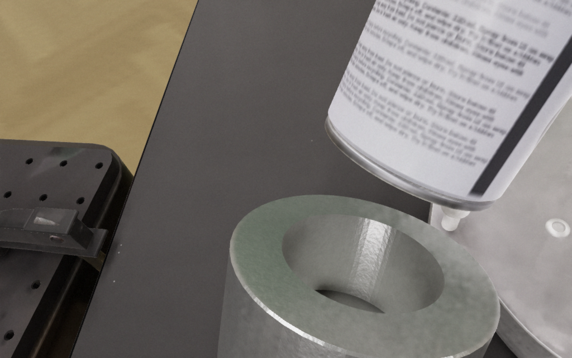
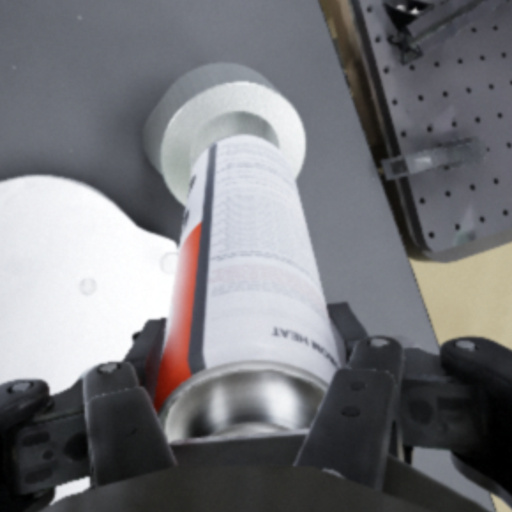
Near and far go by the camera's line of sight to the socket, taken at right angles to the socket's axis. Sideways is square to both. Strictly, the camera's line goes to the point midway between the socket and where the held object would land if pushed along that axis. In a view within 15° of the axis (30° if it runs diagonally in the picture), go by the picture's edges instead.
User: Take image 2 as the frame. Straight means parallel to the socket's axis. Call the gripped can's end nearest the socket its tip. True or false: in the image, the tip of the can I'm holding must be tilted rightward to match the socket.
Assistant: False
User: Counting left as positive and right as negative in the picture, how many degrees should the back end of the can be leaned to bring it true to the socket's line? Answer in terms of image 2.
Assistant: -11°
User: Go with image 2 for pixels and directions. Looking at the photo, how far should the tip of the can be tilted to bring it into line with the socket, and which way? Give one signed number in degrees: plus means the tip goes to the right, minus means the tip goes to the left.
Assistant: -11°
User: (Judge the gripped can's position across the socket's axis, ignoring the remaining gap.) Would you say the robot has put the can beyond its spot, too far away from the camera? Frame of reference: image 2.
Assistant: No
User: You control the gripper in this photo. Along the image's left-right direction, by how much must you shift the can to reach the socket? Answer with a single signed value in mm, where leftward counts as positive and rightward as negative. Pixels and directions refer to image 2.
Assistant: -3.1 mm
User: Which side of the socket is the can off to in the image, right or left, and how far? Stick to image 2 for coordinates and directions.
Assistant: Left, 3.1 mm
